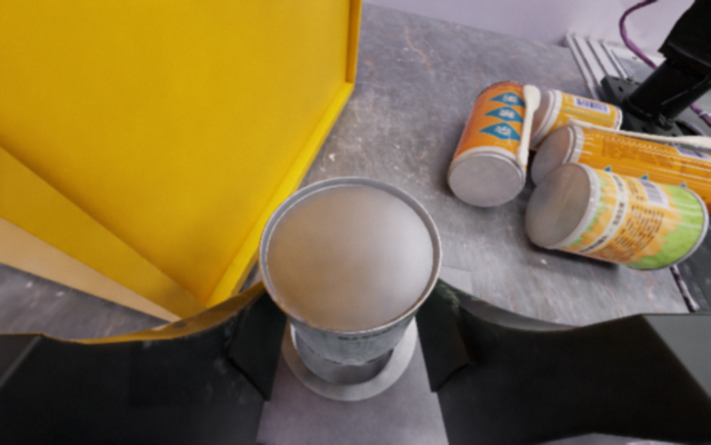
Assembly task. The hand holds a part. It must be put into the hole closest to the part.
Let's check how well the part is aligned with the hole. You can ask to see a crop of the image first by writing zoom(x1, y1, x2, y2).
zoom(220, 175, 490, 445)
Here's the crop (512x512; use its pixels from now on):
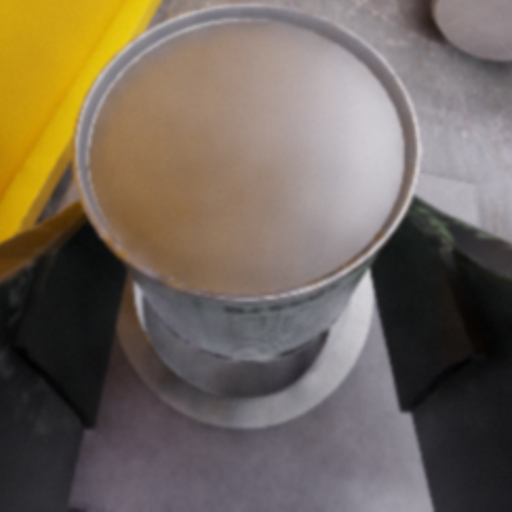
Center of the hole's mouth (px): (245, 270)
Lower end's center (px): (249, 239)
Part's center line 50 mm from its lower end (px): (247, 158)
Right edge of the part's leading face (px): (358, 268)
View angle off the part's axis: 20°
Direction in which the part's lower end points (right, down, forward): [-0.01, 0.60, 0.80]
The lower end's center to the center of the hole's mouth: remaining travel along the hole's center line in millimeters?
Hard to tell when looking along the axis: about 16 to 34 mm. A side view would help.
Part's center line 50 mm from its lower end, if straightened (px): (268, 167)
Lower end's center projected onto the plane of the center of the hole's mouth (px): (244, 256)
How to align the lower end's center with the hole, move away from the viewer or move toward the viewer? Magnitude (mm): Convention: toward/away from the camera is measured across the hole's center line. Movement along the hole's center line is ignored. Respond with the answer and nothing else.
Toward, 4 mm
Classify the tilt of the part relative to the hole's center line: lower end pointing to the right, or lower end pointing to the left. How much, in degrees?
Right, 6°
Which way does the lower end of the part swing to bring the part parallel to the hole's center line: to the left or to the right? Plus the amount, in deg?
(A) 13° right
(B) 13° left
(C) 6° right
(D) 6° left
D
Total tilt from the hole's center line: 6°
